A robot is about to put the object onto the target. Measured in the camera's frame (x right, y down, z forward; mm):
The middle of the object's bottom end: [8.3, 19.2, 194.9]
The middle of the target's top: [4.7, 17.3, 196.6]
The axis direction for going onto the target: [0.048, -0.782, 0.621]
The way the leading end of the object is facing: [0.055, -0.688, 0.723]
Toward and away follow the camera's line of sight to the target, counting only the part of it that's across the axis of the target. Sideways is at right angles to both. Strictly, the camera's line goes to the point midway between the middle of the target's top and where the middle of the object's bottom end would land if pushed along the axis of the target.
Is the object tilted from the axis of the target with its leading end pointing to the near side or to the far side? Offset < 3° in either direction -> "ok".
far side
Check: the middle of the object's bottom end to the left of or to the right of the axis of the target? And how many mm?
right, 3.7 mm
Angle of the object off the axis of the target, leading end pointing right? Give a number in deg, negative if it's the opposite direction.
0
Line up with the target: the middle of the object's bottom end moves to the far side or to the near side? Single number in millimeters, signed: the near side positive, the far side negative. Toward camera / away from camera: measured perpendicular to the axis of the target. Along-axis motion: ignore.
-0.1
